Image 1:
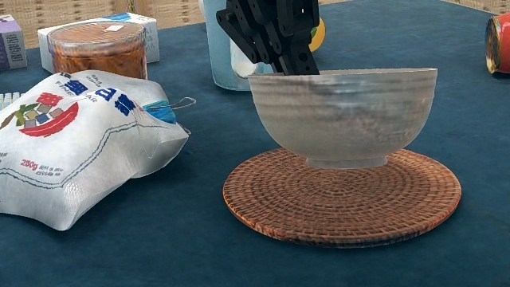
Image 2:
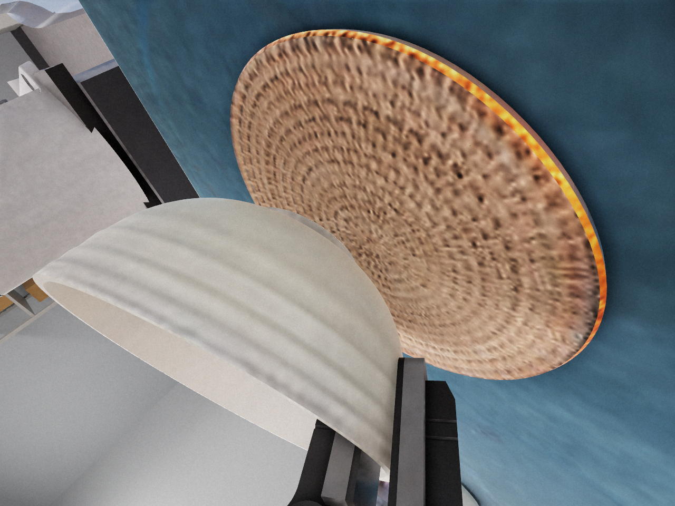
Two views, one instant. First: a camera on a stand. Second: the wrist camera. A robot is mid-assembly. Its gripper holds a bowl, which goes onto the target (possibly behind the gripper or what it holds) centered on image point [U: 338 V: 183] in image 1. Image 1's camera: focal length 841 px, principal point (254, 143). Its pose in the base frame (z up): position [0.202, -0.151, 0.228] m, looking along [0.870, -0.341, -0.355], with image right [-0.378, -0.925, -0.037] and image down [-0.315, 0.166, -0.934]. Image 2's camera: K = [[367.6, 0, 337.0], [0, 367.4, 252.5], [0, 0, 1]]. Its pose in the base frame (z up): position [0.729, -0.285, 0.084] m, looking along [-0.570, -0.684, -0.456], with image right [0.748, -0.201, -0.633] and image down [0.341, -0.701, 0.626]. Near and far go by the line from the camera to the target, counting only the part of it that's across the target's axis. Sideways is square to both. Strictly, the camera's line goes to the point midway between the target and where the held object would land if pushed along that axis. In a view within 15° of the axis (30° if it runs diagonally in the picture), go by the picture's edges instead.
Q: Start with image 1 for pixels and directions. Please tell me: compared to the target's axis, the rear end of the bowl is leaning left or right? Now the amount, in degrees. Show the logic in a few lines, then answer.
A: Leading end at (346, 163)
50 mm back along its center line: (344, 83)
If it were straight, that would be at (346, 87)
The difference has a component of 2.0 px left
At about 1.64 px/mm, that's 2.0 / 1.64 = 1.2 mm
Its rear end leans asin(1.2 / 50) = 1° that way, so its leading end points right
So: 1 degree left
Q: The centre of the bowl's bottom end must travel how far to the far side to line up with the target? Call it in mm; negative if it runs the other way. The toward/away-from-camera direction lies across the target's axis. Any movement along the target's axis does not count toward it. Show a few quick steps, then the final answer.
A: Image 1: leading end at (346, 163), target at (338, 183)
Image 2: leading end at (300, 253), target at (367, 240)
Let g be the gap along the axis, d the offset away from image 1's camera, and s the offset to the right in image 1
s ≈ 5.0 mm
In image 1 it looks 12.6 mm out along the axis: 0.92 g + 0.4 d = 12.6
In image 2 it looks -15.7 mm across the axis (right is positive): 0.99 d + 0.17 s = -15.7
Solving: g = 21.0 mm, d = -16.7 mm
So: 16.7
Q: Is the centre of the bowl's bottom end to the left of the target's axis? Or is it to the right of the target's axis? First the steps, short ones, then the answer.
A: Leading end at (346, 163), target at (338, 183)
Gap along the axis ≈ 21.1 mm
Pushed straight on, it lands at (346, 194)
Its miss has a component of 7.8 px right
Scale that way ≈ 1.56 px/mm
Offset = 7.8 / 1.56 = 5.0 mm
So: right
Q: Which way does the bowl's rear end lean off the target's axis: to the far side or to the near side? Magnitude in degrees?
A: 15 degrees to the far side
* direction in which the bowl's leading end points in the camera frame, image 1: [0.04, 0.99, 0.10]
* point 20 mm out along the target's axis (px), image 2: (335, 273)
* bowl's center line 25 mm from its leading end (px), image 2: (267, 305)
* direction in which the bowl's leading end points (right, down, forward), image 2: [0.42, -0.75, 0.51]
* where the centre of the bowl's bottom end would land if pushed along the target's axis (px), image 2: (334, 222)
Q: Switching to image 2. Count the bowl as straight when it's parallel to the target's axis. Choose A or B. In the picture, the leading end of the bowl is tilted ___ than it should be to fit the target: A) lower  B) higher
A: B
